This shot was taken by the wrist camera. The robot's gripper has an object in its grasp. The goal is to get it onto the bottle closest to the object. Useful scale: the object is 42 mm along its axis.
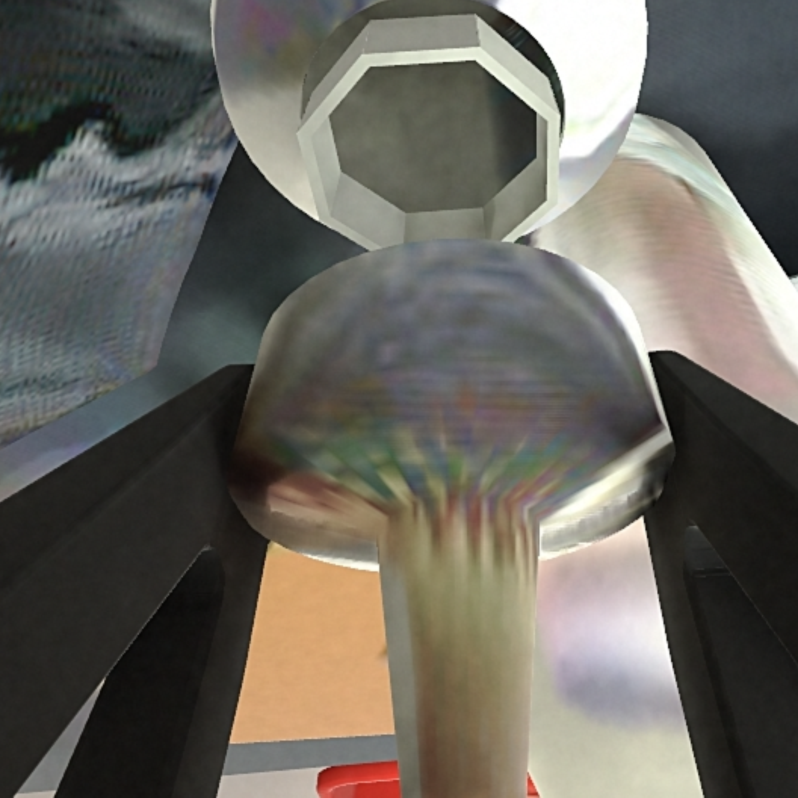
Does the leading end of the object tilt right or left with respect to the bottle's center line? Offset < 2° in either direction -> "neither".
neither
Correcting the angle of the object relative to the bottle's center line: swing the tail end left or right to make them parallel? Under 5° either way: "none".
none
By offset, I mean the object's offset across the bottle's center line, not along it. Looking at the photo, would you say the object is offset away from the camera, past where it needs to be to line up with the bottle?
Yes
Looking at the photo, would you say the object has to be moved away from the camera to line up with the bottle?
No
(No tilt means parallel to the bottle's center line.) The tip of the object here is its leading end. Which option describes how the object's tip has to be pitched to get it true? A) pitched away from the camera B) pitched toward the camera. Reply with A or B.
A
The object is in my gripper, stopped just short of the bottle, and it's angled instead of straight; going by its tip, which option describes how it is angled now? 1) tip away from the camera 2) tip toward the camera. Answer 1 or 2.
2
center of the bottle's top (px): [434, 170]
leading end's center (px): [455, 366]
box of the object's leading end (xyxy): [262, 231, 639, 457]
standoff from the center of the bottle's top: 20.9 mm
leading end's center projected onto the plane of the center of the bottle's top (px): [453, 237]
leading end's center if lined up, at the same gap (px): [431, 294]
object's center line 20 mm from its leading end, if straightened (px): [458, 577]
